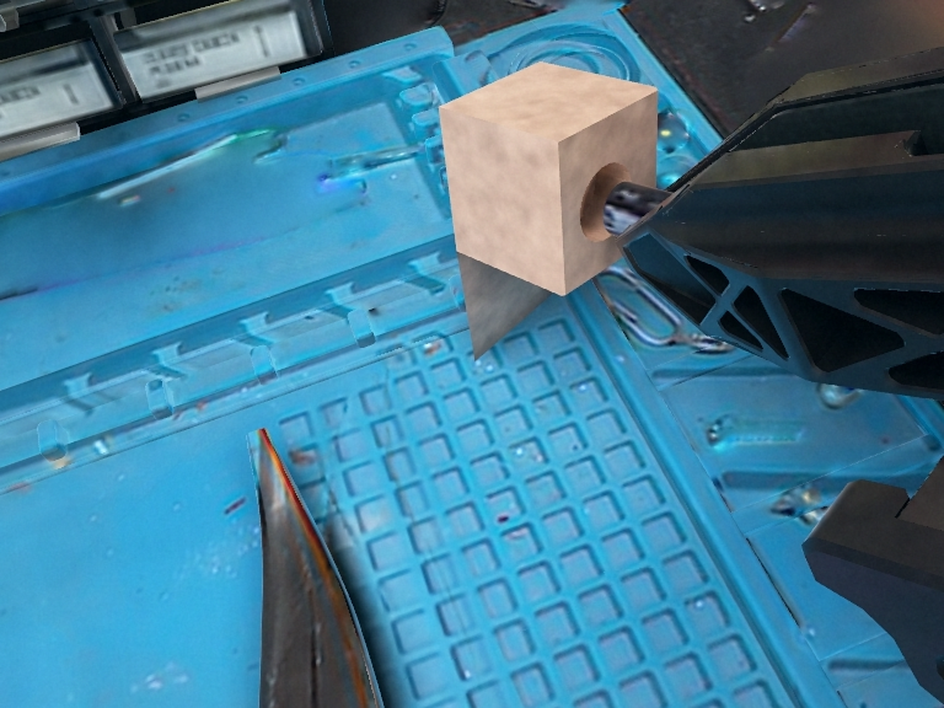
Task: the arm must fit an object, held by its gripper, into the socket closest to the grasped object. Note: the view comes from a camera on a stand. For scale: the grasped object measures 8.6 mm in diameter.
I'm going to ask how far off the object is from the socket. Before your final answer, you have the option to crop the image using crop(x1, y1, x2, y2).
crop(520, 100, 690, 270)
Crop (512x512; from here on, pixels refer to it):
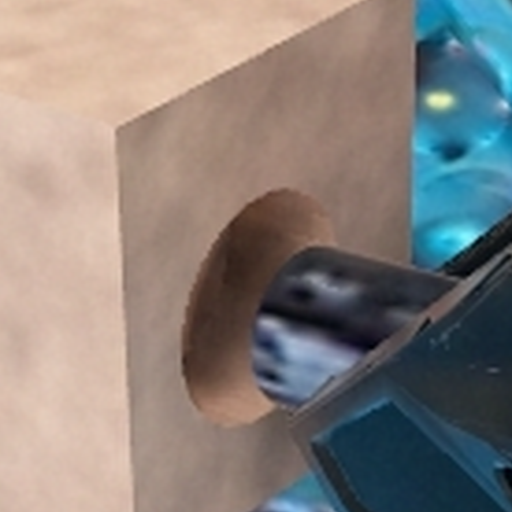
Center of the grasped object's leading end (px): (305, 326)
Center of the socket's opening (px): (261, 309)
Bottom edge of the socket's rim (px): (219, 426)
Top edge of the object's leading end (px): (332, 245)
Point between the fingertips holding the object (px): (387, 383)
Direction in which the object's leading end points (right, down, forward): [-0.67, -0.33, 0.66]
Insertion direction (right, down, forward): [-0.70, -0.36, 0.62]
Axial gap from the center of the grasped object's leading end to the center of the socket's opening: 0.003 m
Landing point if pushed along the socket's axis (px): (259, 311)

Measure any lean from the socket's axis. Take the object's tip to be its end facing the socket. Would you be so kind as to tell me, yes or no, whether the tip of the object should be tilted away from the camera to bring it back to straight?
No

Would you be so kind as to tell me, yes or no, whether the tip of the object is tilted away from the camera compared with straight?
Yes
